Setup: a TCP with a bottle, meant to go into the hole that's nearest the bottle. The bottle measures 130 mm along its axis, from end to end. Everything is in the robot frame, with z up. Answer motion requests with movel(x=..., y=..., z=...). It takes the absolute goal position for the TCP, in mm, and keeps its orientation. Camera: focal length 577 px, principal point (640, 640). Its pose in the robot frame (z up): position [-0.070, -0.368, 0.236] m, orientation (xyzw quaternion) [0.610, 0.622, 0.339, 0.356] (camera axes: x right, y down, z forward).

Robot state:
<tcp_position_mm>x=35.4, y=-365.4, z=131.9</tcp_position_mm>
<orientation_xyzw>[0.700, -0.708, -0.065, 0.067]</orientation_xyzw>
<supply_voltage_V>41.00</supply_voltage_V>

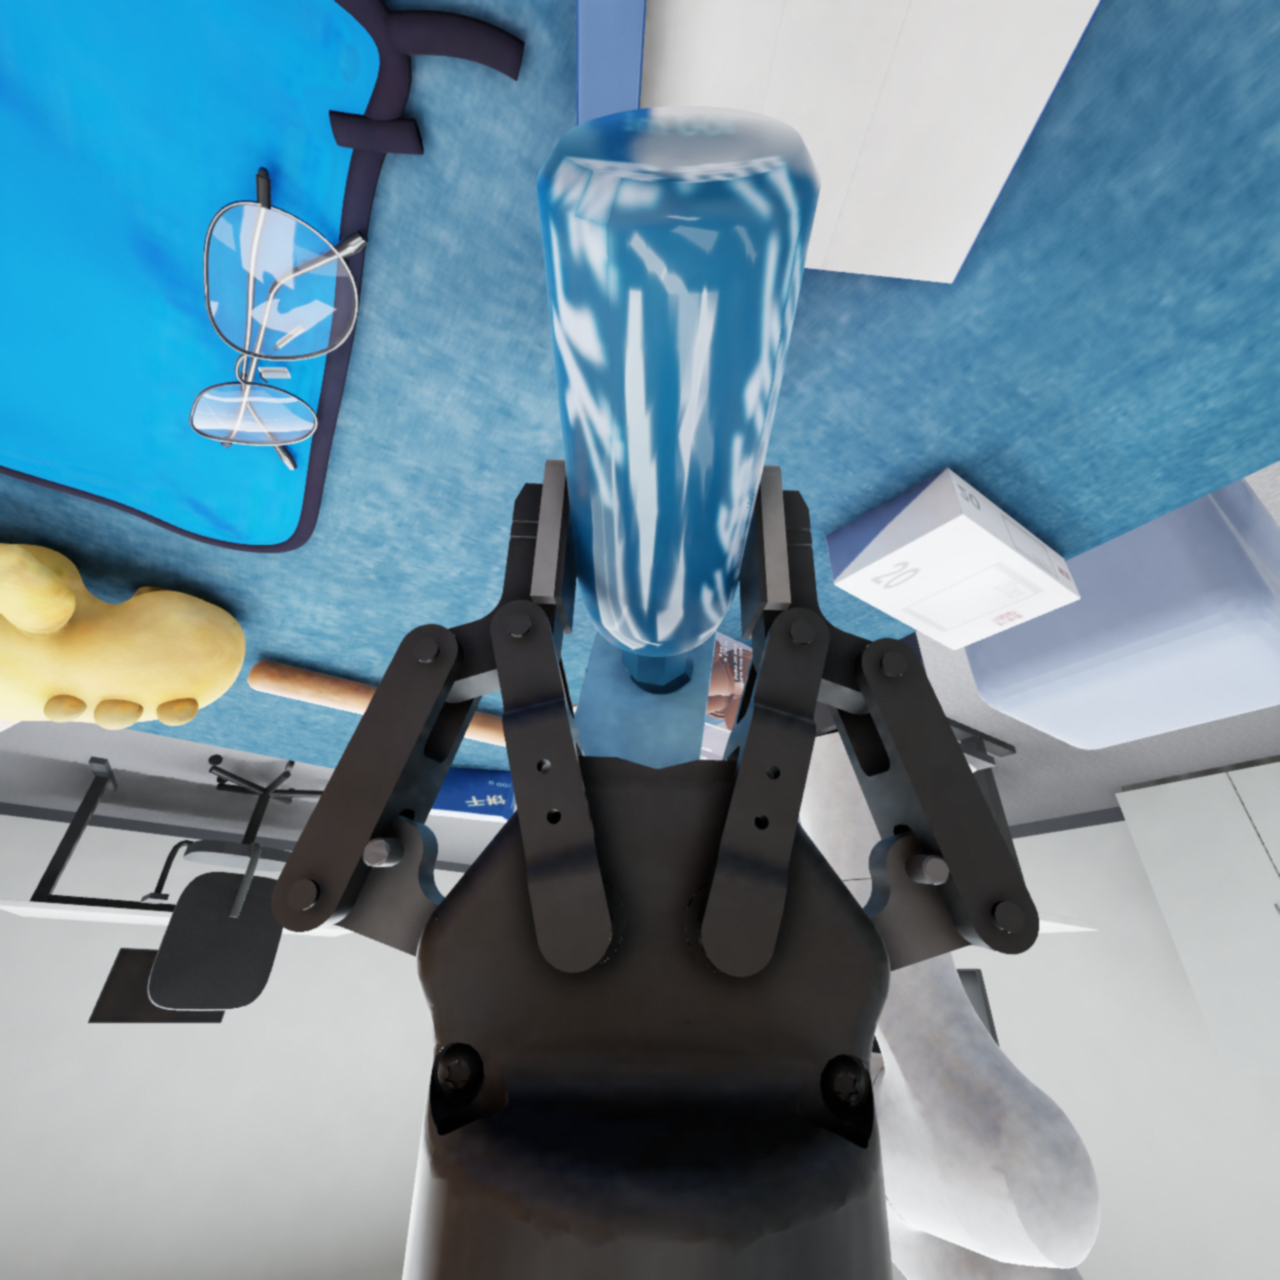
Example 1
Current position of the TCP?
x=35.4, y=-365.4, z=131.9
